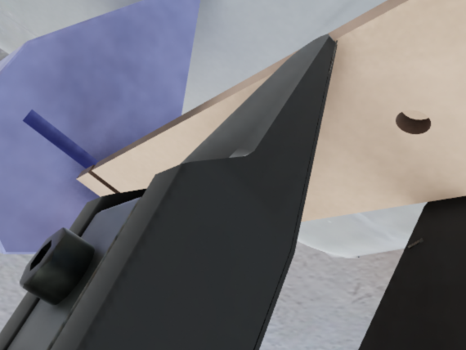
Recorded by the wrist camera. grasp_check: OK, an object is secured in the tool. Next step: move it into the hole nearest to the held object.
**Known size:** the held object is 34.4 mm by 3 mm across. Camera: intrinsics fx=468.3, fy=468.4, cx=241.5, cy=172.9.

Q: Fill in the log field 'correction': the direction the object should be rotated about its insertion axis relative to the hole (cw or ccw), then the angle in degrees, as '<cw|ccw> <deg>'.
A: ccw 3
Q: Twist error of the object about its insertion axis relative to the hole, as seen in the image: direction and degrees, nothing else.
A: clockwise 3°
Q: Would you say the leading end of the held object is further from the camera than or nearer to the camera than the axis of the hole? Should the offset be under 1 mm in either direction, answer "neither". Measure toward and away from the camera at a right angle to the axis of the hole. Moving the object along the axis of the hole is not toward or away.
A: Further
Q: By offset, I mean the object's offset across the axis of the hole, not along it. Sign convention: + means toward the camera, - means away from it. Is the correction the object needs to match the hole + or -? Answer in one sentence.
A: The correction is +.
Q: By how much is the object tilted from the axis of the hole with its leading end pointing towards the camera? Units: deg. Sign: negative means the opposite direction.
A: -3
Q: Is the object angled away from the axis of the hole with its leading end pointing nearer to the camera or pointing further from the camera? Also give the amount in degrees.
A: 3° further
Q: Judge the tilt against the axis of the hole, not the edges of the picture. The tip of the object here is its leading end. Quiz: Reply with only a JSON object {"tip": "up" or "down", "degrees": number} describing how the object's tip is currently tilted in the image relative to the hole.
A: {"tip": "down", "degrees": 9}
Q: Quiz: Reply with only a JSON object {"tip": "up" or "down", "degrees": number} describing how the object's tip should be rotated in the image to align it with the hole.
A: {"tip": "up", "degrees": 9}
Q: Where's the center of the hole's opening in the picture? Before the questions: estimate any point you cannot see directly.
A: (77, 153)
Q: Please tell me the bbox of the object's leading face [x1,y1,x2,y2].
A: [76, 171, 168, 243]
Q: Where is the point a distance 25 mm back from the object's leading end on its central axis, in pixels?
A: (163, 196)
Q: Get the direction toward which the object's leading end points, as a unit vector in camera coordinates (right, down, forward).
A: [-0.61, 0.19, 0.77]
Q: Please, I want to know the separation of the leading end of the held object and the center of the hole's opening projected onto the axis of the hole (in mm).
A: 6.0
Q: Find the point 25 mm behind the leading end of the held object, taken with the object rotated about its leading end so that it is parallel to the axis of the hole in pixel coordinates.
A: (168, 211)
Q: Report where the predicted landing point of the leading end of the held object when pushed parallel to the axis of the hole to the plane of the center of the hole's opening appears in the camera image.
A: (115, 208)
